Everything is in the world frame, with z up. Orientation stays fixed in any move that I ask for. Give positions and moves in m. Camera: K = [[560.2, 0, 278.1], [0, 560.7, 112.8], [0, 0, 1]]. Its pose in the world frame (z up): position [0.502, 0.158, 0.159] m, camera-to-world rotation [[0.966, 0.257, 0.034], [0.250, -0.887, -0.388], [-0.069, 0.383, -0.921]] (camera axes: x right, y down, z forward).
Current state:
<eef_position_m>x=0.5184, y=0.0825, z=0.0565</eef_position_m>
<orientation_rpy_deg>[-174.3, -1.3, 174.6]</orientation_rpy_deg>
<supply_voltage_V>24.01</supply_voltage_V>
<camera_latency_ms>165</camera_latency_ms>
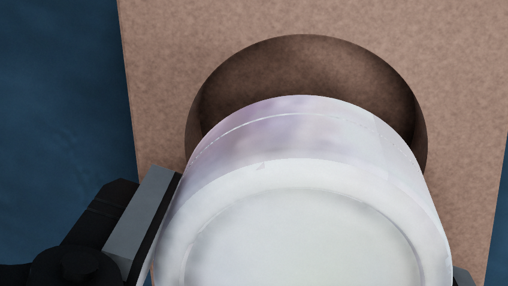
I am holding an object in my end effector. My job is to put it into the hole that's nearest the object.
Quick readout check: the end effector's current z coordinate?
0.0565
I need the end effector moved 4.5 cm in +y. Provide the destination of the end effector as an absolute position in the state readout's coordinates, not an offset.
x=0.5184, y=0.1275, z=0.0565
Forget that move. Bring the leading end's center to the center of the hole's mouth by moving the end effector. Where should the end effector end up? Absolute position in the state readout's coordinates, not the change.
x=0.5158, y=0.0934, z=0.0503
